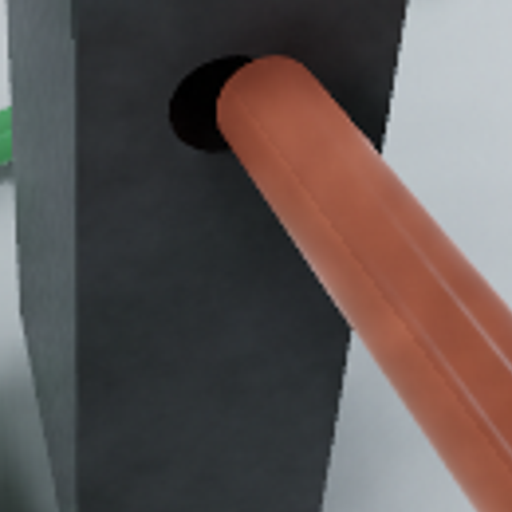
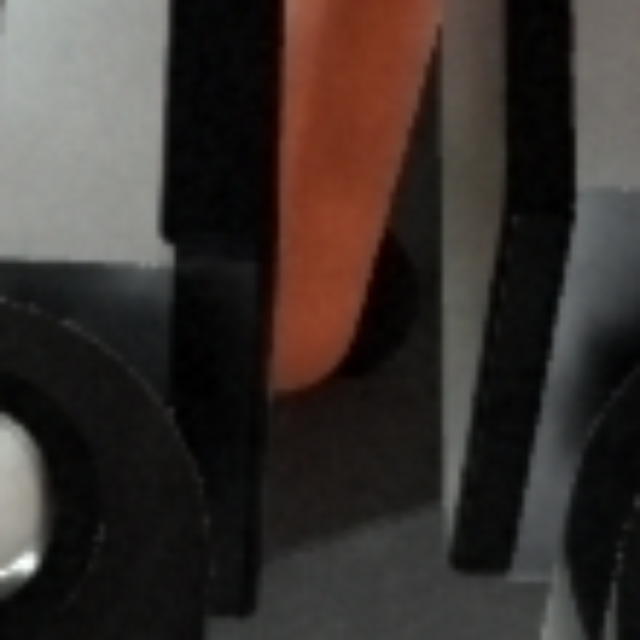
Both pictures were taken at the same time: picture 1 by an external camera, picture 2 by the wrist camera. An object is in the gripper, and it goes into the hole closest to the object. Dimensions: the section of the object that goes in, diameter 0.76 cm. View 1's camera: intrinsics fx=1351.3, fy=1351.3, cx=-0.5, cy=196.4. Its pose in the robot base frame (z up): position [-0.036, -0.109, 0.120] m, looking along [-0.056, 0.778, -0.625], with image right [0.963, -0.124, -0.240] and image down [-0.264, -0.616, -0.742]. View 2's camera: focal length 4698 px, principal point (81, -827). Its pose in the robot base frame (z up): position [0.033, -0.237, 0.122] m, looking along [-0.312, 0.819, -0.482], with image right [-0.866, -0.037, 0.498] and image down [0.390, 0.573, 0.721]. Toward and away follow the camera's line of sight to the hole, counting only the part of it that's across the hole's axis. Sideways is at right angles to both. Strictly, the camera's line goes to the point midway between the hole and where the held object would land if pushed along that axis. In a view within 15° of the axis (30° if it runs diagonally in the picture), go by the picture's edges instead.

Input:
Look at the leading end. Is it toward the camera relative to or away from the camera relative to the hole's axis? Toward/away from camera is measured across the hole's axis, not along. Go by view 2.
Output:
Toward
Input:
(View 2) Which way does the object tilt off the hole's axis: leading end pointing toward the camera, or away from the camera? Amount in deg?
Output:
Away, 8 degrees
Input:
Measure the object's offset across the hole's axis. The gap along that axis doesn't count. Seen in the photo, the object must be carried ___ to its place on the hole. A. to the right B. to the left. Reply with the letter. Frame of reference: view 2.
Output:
A
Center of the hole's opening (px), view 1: (226, 105)
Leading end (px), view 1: (266, 104)
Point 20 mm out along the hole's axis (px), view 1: (310, 291)
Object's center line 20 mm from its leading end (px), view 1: (384, 258)
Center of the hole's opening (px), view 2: (327, 292)
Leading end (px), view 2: (275, 308)
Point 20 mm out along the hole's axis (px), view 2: (365, 114)
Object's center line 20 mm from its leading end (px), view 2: (297, 190)
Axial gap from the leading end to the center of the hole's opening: 0.8 mm
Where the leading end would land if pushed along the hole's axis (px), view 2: (274, 314)
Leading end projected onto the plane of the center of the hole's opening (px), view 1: (263, 98)
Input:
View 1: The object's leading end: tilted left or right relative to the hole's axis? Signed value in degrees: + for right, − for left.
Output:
-6
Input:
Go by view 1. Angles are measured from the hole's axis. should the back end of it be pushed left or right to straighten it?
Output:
left
